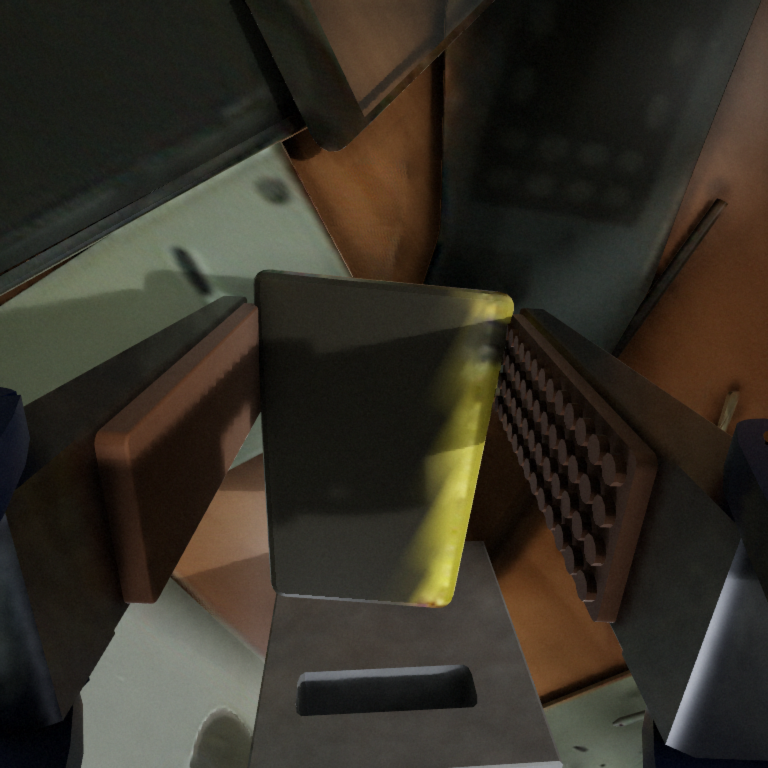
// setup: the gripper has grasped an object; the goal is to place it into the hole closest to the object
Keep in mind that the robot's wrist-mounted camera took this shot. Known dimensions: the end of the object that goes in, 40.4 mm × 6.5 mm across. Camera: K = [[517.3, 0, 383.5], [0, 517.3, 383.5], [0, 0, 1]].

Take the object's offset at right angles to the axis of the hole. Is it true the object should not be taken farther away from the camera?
No

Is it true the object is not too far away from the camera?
Yes

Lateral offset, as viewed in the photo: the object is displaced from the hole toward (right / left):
Left

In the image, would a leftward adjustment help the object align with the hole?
No

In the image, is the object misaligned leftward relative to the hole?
Yes

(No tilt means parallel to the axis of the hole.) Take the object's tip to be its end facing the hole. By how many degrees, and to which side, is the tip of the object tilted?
4° to the left

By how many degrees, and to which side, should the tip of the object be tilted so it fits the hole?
4° to the right

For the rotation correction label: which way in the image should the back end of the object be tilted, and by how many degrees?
Left, 4°

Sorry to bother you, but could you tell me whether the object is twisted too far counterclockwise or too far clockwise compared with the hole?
Clockwise

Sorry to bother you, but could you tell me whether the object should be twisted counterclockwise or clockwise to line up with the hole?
Counterclockwise

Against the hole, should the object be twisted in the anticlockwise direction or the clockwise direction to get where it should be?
anticlockwise

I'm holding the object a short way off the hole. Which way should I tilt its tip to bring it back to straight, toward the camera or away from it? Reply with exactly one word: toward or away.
away

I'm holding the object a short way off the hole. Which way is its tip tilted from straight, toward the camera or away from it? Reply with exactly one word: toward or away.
toward
